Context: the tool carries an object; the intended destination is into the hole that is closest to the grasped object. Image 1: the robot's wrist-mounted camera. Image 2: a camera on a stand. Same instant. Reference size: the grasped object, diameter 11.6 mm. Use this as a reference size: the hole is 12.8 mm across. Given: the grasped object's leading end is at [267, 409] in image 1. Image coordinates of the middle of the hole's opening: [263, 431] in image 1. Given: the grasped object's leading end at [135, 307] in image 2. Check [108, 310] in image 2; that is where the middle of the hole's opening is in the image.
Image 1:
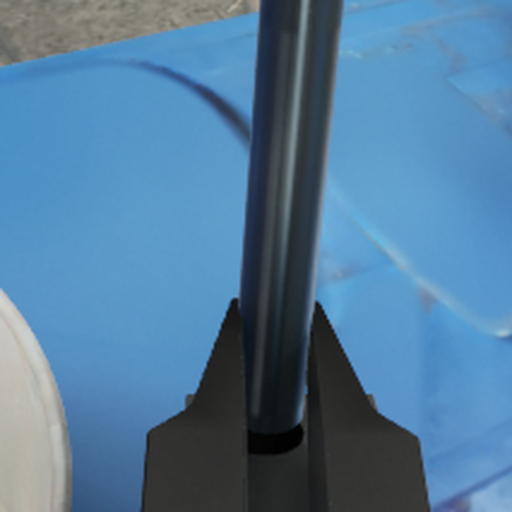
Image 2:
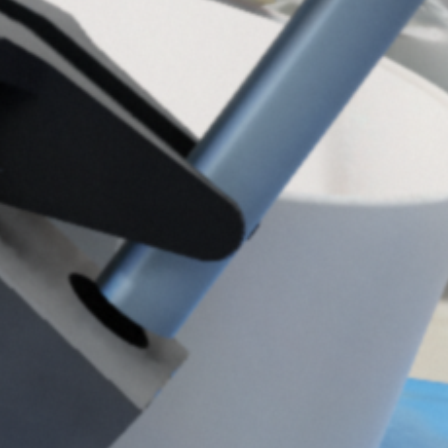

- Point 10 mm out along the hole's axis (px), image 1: [268, 376]
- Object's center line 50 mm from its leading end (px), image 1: [291, 127]
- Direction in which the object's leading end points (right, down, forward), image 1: [-0.08, 0.90, 0.42]
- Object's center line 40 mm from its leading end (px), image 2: [332, 42]
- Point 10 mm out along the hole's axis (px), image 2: [163, 251]
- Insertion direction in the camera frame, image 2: [-0.65, 0.71, 0.27]
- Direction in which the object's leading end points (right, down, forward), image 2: [-0.57, 0.78, 0.25]
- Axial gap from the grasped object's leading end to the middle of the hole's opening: 2.7 mm
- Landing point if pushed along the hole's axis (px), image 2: [120, 323]
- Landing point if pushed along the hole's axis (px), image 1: [266, 424]

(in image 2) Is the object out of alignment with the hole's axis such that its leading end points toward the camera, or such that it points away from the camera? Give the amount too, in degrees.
Toward, 1 deg

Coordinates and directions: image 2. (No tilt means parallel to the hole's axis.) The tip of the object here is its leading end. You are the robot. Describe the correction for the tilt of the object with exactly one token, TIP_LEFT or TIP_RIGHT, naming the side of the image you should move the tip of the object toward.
TIP_LEFT

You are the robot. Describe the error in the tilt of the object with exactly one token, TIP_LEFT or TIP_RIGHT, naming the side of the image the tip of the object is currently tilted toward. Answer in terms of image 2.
TIP_RIGHT

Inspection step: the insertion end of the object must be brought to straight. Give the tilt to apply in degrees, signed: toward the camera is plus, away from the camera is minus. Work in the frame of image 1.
6°

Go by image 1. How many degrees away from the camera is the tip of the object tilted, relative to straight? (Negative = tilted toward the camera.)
6°
